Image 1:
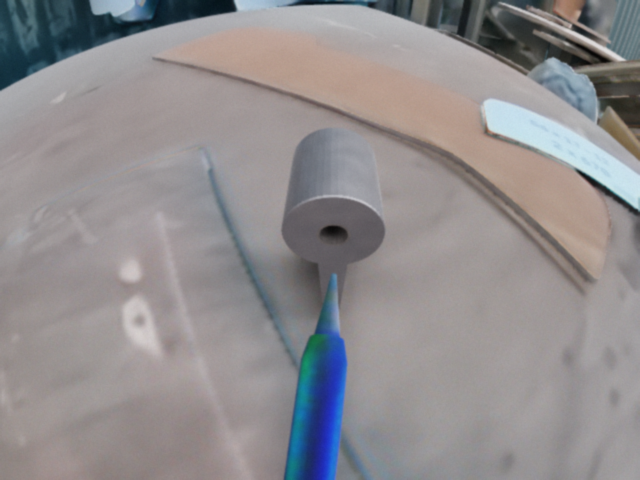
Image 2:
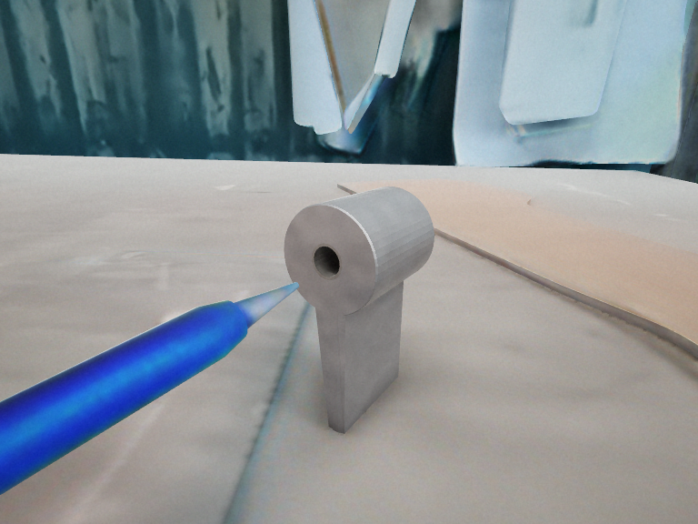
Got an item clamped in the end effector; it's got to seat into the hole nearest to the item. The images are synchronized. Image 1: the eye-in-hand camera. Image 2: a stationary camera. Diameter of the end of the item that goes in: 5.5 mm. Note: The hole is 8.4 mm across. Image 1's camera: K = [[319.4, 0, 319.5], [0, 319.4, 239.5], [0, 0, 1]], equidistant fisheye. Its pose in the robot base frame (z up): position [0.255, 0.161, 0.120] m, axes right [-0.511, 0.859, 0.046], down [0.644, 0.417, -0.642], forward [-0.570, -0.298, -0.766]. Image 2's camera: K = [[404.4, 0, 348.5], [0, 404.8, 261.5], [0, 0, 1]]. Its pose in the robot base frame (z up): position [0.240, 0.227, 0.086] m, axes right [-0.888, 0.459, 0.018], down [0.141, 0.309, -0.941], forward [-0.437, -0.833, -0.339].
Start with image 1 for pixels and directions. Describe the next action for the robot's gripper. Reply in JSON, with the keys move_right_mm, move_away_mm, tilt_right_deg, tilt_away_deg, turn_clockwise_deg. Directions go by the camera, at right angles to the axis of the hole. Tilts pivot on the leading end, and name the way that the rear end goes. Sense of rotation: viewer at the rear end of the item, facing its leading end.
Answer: {"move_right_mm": -0.2, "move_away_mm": -2.3, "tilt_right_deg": 5, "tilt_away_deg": -5, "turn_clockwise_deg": 0}
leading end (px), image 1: (333, 274)
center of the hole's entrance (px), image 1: (333, 235)
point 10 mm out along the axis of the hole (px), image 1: (333, 263)
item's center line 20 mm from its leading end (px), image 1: (326, 345)
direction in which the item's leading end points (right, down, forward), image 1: [0.11, -0.82, 0.56]
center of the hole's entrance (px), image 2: (326, 261)
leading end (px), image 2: (296, 285)
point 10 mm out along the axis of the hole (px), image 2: (301, 273)
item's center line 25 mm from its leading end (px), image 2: (206, 334)
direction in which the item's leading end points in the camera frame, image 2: [0.62, -0.35, 0.71]
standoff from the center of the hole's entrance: 12.3 mm
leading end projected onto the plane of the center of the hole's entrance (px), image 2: (327, 270)
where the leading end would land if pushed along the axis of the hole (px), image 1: (334, 240)
